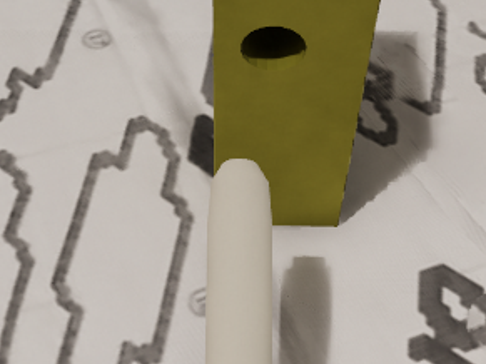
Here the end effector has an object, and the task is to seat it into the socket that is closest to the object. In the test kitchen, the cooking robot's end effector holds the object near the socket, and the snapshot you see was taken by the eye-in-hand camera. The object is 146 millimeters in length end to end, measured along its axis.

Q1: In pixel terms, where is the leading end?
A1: [240, 165]
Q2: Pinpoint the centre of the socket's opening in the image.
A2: [273, 49]
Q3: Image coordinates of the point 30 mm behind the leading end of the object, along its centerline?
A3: [239, 310]
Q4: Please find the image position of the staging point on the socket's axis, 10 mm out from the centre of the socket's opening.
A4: [274, 82]
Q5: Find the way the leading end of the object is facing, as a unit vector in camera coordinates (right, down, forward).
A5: [-0.01, -0.96, 0.28]
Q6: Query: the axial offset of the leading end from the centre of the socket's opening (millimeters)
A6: 28.2 mm
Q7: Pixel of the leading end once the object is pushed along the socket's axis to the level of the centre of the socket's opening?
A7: [239, 66]
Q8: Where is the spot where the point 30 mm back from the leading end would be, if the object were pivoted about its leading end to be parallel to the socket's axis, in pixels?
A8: [240, 291]
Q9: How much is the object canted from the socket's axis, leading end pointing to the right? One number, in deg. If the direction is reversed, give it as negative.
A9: 1
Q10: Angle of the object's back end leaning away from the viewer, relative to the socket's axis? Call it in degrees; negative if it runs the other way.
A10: 13
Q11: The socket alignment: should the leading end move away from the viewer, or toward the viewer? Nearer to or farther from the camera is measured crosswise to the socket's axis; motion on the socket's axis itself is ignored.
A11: toward
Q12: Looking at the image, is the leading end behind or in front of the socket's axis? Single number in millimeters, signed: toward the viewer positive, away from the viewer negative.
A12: -4.2
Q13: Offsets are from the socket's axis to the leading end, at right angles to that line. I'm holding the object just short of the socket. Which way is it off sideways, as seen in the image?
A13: Left.
